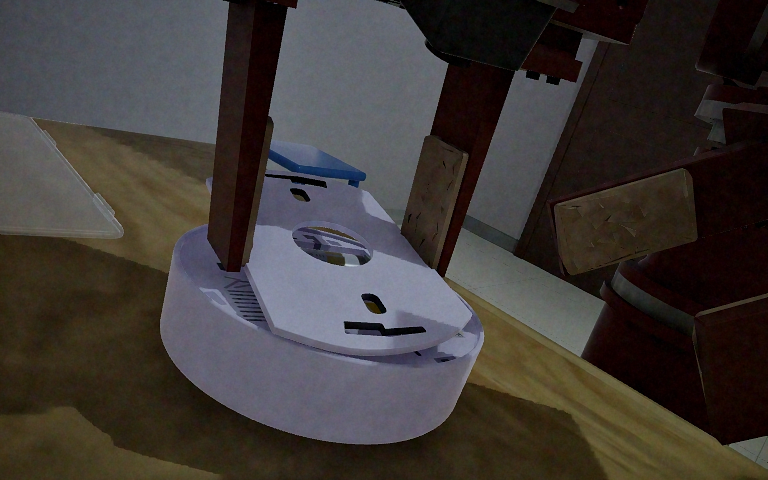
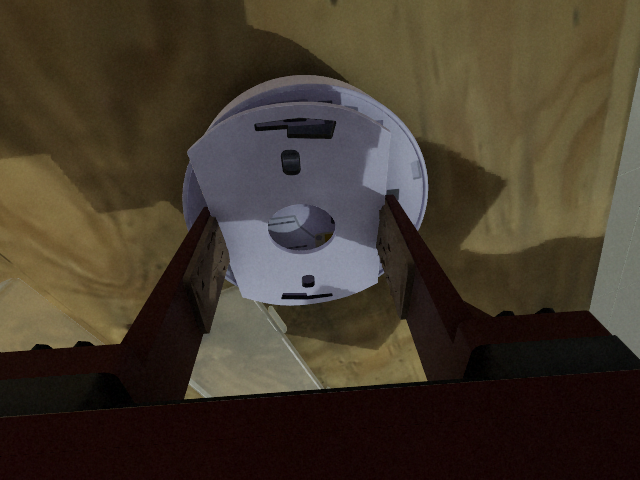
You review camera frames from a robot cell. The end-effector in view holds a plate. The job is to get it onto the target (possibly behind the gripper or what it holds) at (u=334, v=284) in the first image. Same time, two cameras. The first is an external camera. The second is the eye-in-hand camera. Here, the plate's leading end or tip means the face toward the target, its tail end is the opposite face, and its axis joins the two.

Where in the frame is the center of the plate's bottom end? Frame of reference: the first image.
(330, 249)
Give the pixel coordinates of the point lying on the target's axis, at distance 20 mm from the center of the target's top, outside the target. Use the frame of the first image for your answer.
(353, 225)
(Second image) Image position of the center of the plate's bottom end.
(300, 227)
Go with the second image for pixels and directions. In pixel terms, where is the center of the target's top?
(310, 213)
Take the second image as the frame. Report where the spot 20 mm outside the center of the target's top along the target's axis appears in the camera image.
(316, 241)
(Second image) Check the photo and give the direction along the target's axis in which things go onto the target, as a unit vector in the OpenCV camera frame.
[-0.13, -0.57, 0.81]
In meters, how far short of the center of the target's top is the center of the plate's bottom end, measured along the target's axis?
0.0111 m
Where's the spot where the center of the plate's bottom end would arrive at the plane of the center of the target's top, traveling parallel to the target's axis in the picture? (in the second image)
(298, 212)
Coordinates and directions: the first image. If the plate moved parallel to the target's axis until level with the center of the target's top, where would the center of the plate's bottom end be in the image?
(319, 282)
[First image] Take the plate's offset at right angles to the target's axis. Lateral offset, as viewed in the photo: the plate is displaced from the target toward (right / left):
Left
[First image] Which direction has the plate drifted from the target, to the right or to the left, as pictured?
It has drifted to the left.
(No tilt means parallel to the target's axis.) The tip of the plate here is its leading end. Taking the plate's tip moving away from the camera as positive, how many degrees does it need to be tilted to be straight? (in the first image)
-11°
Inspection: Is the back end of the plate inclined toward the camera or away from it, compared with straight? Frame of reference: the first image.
The back end is inclined 11° toward the camera.
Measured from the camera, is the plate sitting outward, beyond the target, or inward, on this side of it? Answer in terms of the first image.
Inward
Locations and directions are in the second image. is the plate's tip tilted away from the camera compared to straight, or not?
no
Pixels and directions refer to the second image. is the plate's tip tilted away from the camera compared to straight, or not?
no
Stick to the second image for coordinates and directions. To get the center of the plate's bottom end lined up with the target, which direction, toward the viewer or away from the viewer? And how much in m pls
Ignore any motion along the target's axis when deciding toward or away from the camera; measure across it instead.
0.0013 m away
